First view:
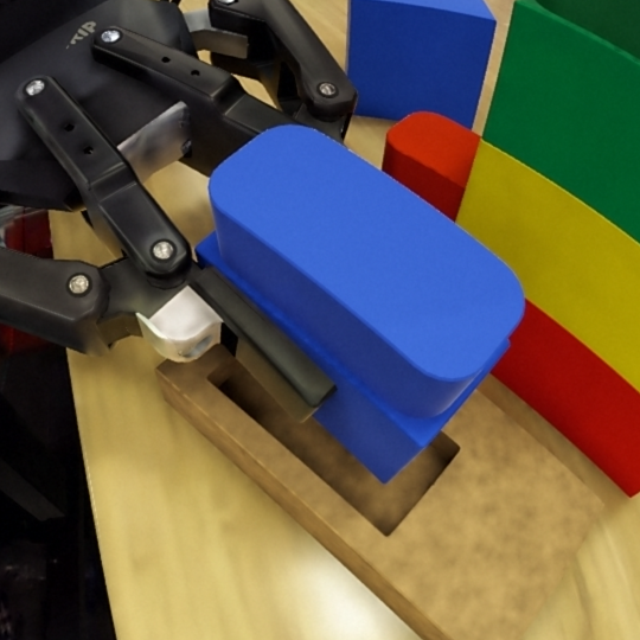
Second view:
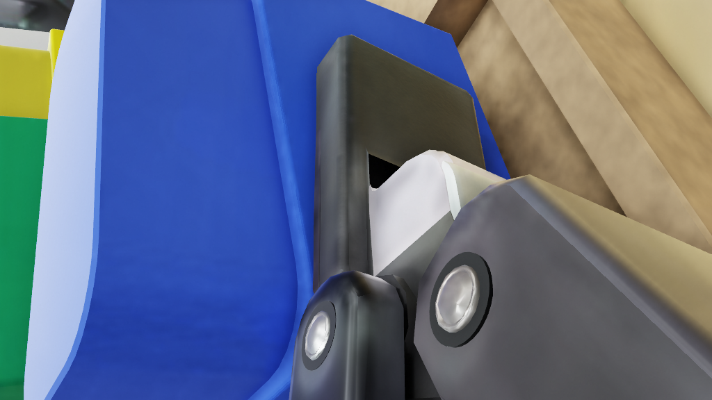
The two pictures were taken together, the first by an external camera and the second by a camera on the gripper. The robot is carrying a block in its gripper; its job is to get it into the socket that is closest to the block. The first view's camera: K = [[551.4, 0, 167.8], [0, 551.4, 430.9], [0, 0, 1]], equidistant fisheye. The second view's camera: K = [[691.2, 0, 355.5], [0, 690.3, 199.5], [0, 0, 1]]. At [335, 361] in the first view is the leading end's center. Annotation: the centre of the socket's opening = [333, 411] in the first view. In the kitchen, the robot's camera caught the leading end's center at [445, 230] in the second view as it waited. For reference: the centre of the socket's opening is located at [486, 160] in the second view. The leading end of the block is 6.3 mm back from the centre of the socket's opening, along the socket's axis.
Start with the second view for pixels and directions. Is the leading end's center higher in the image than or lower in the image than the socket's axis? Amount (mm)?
lower, 11.6 mm
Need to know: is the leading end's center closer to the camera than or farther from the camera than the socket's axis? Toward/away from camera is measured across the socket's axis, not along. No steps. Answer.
farther
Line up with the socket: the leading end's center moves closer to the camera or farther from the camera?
closer
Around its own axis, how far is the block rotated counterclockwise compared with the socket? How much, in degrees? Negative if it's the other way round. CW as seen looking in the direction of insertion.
-1
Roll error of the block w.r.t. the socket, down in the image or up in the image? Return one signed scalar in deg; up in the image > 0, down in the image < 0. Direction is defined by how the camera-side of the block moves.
-1
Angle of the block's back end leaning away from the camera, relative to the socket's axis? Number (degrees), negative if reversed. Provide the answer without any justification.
-3
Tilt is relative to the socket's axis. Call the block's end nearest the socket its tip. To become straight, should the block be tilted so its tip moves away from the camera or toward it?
It should be tilted so its tip moves toward the camera.
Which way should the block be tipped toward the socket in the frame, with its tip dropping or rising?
rising
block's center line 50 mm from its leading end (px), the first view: [359, 256]
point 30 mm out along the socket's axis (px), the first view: [348, 349]
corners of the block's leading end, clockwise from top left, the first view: [212, 325], [288, 256], [459, 401], [384, 486]
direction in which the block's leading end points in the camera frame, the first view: [0.19, 0.27, 0.95]
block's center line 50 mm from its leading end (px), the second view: [135, 166]
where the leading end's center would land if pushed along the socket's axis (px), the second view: [475, 230]
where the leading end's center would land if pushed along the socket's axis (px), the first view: [333, 373]
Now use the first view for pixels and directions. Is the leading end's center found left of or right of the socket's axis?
left
